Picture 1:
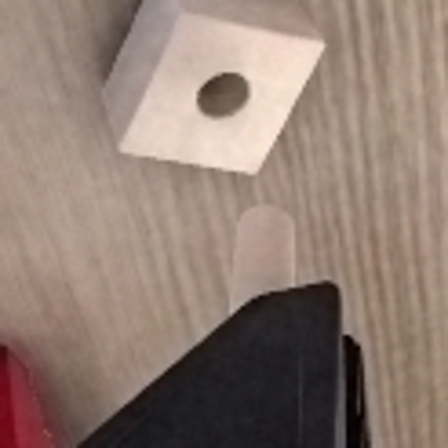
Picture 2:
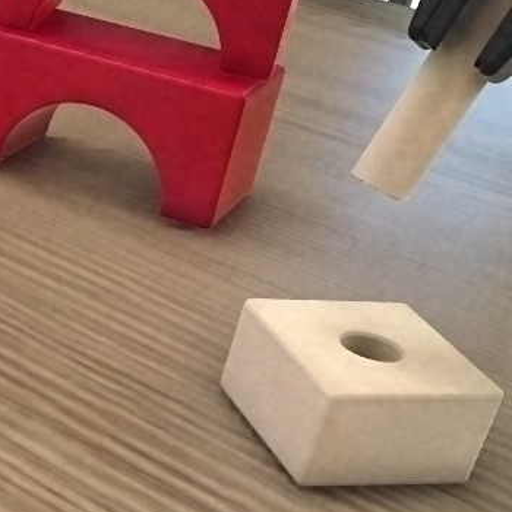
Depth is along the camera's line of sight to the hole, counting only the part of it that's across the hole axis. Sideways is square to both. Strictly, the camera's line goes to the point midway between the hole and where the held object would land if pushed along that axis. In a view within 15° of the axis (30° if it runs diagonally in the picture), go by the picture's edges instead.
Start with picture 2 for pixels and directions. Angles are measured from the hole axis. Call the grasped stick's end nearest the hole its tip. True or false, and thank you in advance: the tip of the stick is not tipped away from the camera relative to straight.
True
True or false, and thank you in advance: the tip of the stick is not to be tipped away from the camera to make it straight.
False
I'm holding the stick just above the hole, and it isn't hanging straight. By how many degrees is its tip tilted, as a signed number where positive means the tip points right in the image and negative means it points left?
-14°
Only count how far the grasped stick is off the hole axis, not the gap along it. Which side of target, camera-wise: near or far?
Far.
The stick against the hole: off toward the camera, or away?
away
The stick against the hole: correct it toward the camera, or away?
toward the camera
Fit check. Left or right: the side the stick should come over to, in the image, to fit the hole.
Right
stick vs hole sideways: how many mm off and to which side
6.8 mm, left
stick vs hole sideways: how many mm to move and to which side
6.8 mm, right
